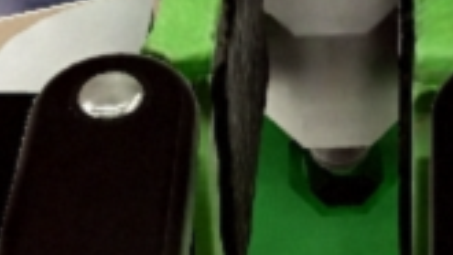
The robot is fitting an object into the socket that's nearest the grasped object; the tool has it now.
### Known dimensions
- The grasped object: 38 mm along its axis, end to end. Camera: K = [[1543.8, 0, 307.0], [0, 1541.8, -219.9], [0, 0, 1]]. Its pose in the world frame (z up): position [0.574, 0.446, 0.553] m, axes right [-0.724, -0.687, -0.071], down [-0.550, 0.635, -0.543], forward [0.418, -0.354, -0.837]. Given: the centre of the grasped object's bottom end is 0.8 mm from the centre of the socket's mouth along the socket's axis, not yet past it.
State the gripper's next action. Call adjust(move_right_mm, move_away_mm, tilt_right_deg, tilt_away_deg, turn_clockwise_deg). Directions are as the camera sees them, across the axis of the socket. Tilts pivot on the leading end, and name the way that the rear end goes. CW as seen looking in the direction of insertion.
adjust(0.1, -0.1, -3, -9, 0)
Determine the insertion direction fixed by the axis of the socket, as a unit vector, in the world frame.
[0.00, 0.00, -1.00]
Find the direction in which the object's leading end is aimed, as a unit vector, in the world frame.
[-0.09, 0.13, -0.99]
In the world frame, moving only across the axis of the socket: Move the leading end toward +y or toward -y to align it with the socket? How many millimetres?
0 mm
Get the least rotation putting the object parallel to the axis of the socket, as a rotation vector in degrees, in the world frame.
[-8, -5, 0]
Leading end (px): (340, 159)
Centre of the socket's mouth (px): (342, 162)
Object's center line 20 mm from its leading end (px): (335, 64)
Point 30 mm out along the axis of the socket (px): (326, 57)
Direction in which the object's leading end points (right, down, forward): [0.04, 0.67, 0.74]
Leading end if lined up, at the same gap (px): (342, 160)
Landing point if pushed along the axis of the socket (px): (341, 162)
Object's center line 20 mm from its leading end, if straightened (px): (330, 93)
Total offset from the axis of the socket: 0 mm
